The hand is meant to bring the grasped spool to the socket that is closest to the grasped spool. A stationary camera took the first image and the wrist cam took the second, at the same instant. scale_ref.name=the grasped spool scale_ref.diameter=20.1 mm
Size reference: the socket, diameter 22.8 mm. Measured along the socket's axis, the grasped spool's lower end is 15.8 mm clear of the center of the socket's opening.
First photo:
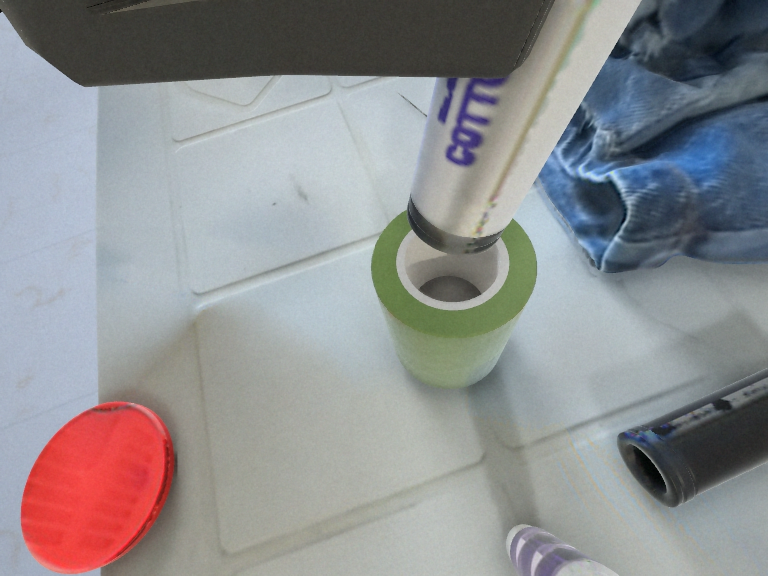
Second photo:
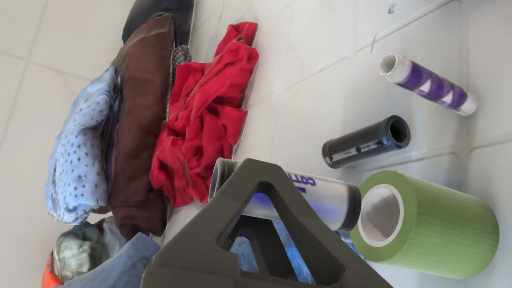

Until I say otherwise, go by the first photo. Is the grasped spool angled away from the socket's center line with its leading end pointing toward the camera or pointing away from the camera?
Toward
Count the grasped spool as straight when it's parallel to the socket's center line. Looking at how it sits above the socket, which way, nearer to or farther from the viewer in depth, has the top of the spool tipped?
Away from the viewer
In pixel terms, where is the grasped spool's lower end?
(454, 218)
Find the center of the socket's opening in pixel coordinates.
(451, 259)
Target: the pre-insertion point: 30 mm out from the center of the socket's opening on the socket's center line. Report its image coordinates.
(457, 166)
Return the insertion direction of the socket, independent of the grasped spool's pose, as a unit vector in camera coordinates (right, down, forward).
[0.13, 0.46, 0.88]
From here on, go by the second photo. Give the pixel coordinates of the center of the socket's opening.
(379, 214)
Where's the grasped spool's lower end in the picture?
(350, 207)
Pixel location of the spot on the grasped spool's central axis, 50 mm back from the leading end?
(231, 185)
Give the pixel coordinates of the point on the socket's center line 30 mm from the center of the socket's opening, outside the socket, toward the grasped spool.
(322, 200)
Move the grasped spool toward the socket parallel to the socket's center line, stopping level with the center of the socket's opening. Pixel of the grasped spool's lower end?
(379, 215)
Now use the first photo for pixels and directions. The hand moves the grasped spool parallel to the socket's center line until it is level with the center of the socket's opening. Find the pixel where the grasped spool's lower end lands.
(451, 258)
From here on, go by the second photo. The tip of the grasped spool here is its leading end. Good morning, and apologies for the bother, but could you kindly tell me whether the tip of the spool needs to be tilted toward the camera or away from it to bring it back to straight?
Away
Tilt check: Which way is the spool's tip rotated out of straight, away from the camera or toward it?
The tip is rotated 14° toward the camera.
